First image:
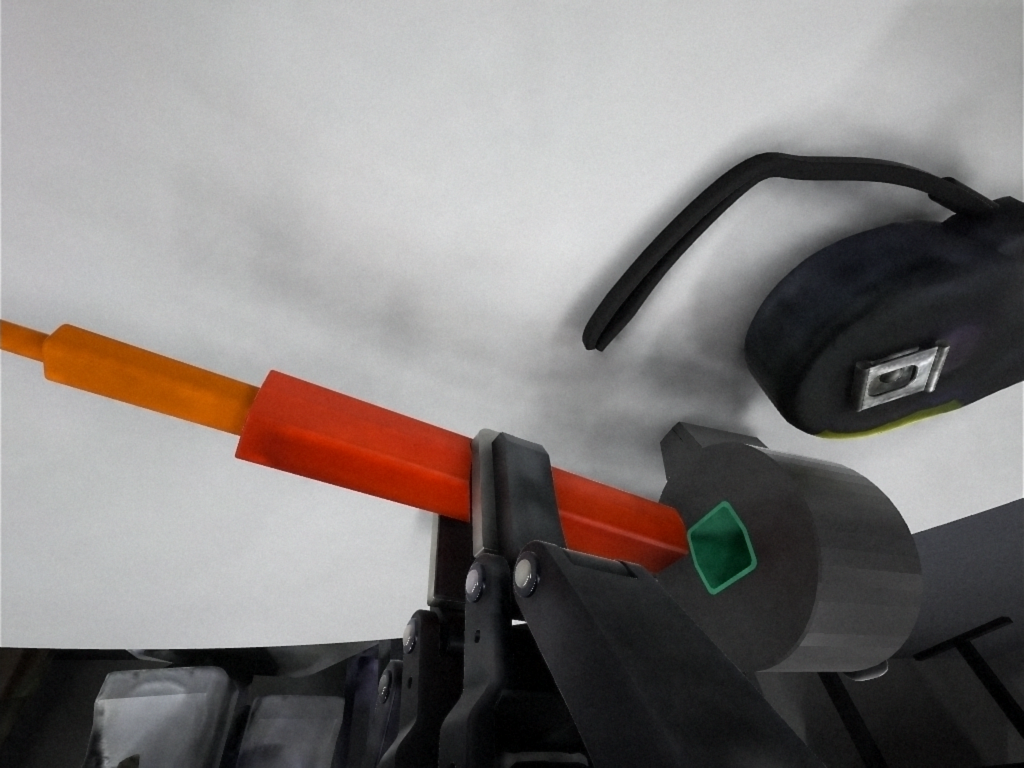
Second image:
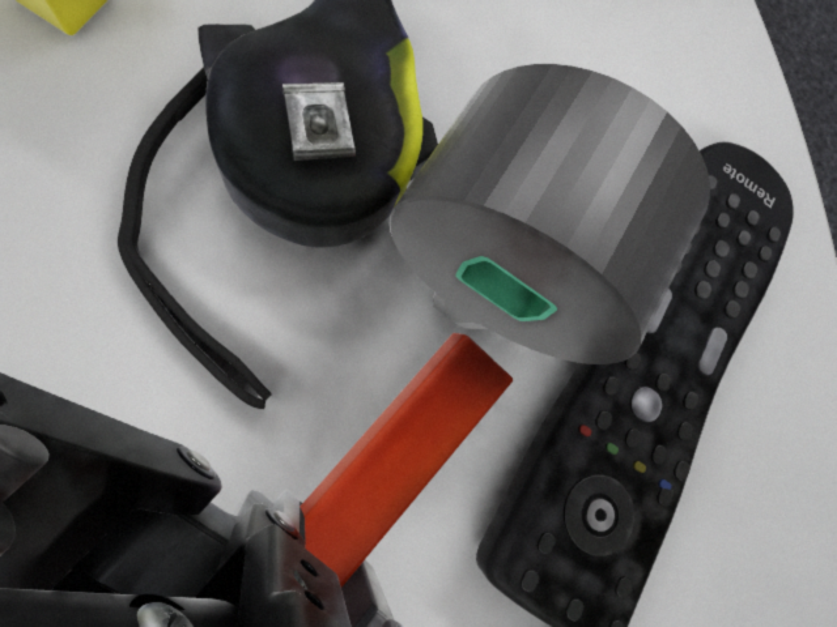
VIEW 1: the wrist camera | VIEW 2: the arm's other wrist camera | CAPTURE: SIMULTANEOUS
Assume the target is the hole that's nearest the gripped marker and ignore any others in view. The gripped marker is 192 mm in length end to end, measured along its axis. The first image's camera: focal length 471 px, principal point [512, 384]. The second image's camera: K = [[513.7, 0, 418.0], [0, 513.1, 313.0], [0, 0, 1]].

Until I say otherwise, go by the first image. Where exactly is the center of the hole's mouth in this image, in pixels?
[718, 547]

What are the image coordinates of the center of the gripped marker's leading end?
[665, 540]

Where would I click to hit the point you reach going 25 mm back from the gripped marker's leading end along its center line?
[608, 523]

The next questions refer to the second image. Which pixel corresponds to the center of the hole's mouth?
[503, 291]

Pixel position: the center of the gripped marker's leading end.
[480, 357]

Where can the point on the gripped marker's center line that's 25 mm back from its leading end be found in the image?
[419, 428]

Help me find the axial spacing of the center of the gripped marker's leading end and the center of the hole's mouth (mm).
18.0

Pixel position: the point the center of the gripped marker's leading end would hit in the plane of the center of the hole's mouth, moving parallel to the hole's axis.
[512, 303]

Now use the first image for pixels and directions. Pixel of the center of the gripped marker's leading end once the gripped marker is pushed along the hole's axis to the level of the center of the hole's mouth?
[706, 545]

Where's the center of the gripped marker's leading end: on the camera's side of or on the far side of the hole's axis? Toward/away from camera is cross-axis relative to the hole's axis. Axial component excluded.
far side

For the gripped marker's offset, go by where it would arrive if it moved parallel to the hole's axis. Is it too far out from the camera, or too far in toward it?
Too far out from the camera, 5.6 mm.

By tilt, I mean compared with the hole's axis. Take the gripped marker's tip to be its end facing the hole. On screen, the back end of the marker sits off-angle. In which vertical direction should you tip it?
Down

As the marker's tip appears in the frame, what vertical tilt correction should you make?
Tip tilted up

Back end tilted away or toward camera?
toward
